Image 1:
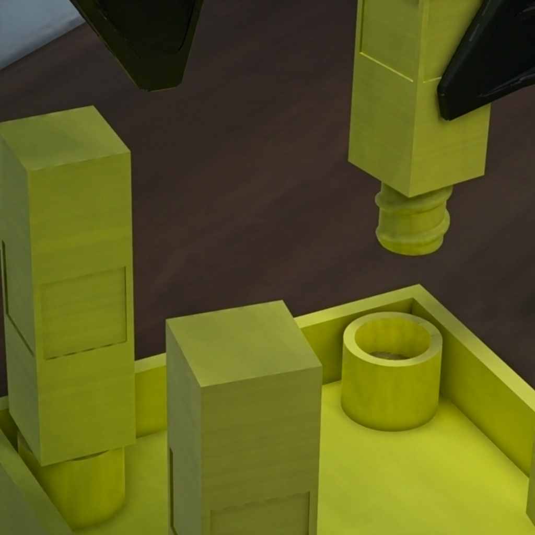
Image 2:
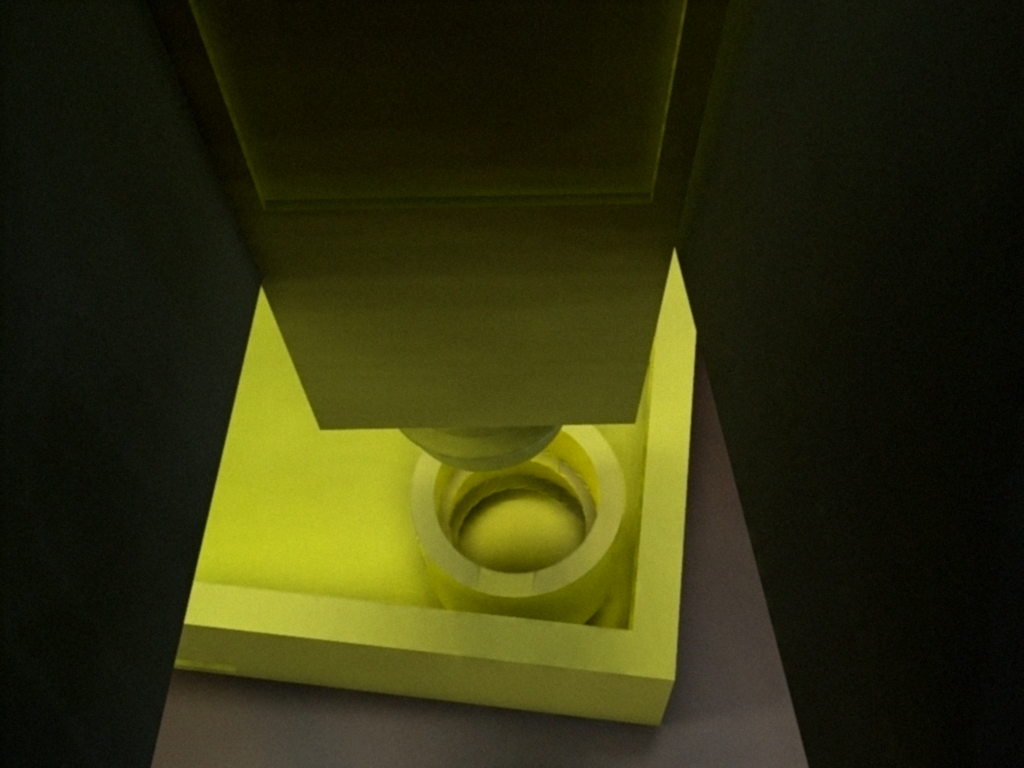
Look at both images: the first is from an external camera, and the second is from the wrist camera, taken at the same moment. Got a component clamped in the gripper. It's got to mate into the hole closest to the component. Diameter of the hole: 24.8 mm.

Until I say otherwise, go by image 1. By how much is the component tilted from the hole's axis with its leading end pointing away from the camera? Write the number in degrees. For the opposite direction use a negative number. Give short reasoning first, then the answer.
If it were straight, the component would be seen about 59° from end-on
It's seen about 63° from end-on
Its back end leans 63 - 59 = 4° farther from the camera, so its leading end points closer to the camera
=> -4
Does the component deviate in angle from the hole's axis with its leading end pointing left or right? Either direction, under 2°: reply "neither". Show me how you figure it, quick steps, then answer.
Leading end at (409, 240)
50 mm back along its center line: (420, 94)
If it were straight, that would be at (418, 97)
The difference has a component of 2.6 px right
At about 3.33 px/mm, that's 2.6 / 3.33 = 0.8 mm
Its back end leans asin(0.8 / 50) = 1° that way, so its leading end points left
=> neither
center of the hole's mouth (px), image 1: (392, 338)
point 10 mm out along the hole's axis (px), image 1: (394, 312)
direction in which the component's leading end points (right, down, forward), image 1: [-0.04, 0.88, 0.48]
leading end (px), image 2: (485, 394)
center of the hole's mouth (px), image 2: (516, 493)
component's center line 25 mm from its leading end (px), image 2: (478, 290)
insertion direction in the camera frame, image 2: [0.04, 0.47, 0.88]
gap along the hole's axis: 37.1 mm
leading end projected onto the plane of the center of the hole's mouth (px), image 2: (501, 510)
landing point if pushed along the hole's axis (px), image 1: (403, 339)
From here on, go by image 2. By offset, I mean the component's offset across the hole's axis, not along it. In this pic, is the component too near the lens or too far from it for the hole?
Too near
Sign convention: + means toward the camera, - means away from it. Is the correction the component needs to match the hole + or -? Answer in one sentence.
The correction is -.
